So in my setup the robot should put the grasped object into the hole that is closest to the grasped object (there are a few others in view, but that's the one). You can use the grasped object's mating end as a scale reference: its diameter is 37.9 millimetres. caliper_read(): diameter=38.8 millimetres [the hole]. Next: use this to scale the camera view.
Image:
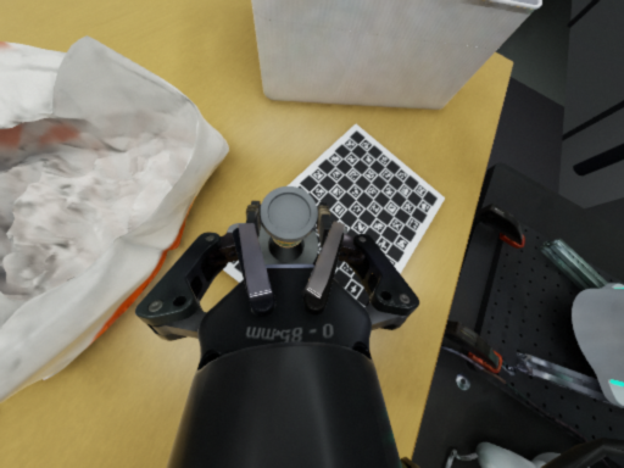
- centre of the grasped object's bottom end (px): (287, 232)
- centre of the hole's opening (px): (286, 244)
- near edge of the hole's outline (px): (283, 261)
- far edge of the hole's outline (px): (289, 227)
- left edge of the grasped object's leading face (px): (271, 229)
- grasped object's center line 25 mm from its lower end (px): (288, 224)
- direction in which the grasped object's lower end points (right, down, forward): [-0.14, 0.30, 0.94]
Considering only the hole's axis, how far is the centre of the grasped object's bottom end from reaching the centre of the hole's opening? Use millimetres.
Hard to tell from nearly end-on: probably 0 to 11 mm. A look from the side would help.
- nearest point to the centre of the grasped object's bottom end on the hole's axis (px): (286, 243)
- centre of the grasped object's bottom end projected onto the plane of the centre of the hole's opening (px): (287, 232)
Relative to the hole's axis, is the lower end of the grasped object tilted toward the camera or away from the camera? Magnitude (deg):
0°
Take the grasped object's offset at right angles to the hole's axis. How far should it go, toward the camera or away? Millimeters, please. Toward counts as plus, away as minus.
+13.1 mm
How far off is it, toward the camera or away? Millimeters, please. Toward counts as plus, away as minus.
-13.1 mm
